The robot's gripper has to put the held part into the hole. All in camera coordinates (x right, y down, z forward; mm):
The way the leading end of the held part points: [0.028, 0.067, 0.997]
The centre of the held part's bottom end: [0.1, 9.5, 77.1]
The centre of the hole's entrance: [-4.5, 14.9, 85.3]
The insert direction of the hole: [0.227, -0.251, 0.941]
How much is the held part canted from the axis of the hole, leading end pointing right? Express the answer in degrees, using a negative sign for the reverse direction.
-11

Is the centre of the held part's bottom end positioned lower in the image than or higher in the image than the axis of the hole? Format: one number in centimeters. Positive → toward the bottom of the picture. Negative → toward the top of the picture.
-0.7

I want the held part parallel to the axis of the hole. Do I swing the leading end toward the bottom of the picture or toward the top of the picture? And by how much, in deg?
up, 19°

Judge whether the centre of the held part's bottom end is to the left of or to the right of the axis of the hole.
right
